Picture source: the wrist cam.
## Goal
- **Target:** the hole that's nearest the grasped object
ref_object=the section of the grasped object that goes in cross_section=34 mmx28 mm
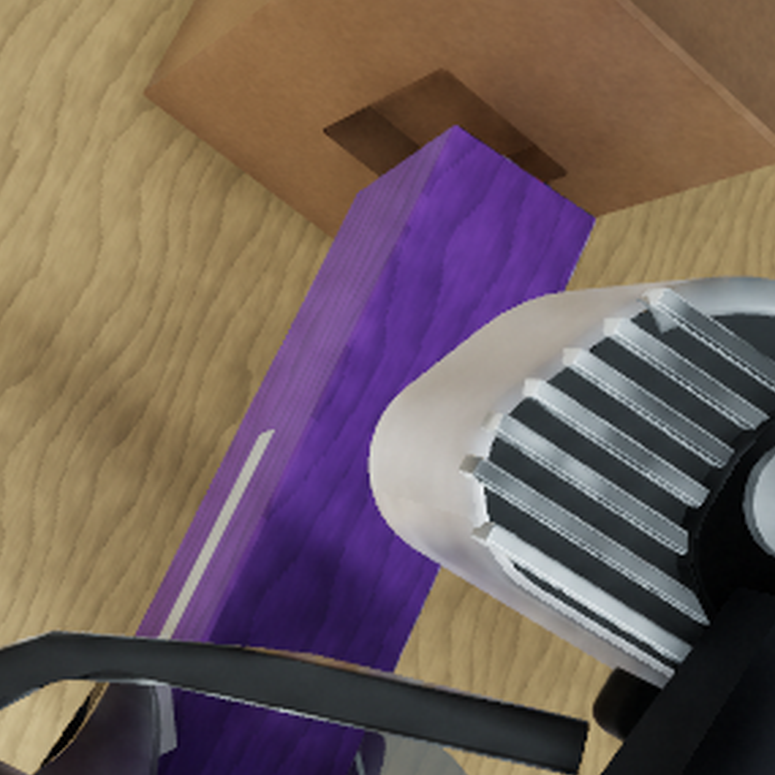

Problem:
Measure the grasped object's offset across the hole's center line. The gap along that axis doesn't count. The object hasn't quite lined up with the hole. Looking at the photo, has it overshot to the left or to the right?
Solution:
It has overshot to the right.
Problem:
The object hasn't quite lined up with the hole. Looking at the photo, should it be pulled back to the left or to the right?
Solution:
It should be pulled back to the left.
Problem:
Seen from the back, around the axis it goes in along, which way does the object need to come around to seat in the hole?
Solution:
Clockwise
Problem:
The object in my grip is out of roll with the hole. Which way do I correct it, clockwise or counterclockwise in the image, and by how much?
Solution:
Clockwise, by 9.2°.
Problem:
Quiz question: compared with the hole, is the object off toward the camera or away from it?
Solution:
Toward it
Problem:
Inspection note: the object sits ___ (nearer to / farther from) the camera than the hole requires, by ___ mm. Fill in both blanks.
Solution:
Nearer to, 7.6 mm
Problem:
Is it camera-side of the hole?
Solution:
Yes.
